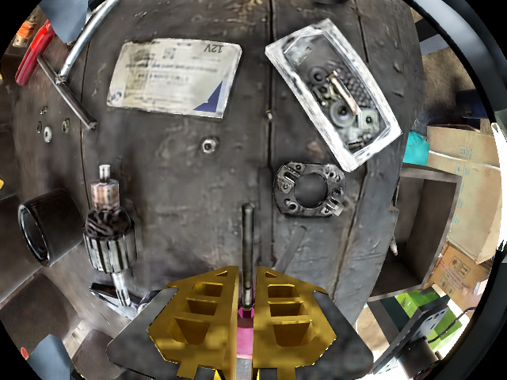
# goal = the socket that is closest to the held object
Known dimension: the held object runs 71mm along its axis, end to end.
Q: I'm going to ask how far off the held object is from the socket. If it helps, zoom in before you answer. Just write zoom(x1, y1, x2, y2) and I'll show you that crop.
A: zoom(210, 250, 310, 350)
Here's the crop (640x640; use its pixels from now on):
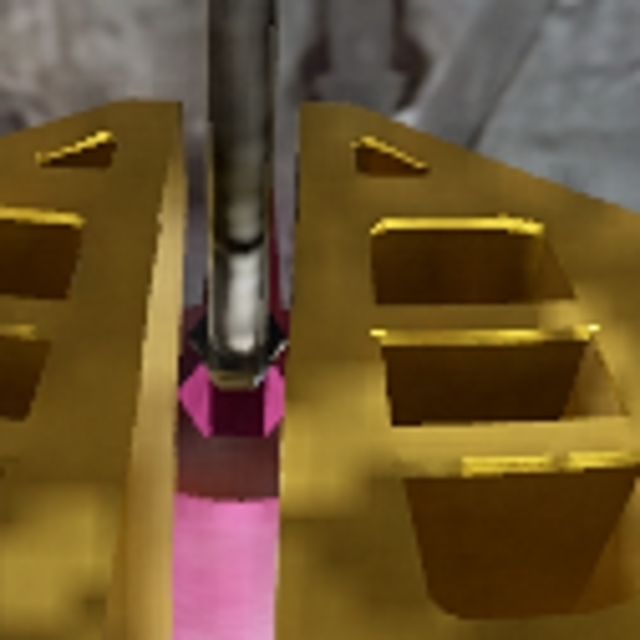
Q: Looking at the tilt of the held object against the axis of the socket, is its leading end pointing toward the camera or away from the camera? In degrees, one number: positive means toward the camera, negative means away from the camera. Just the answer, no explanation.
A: -11
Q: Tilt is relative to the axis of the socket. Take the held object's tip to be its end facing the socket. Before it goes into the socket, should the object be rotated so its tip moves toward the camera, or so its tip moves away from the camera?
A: It should be rotated so its tip moves toward the camera.
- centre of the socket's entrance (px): [236, 395]
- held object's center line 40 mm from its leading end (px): [239, 80]
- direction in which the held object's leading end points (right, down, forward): [-0.03, 0.89, 0.45]
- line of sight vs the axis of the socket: 39°
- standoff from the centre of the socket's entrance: 5.1 mm
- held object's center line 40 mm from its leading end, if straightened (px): [243, 11]
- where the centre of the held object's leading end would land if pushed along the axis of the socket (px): [237, 392]
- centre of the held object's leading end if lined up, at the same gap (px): [236, 362]
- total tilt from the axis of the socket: 11°
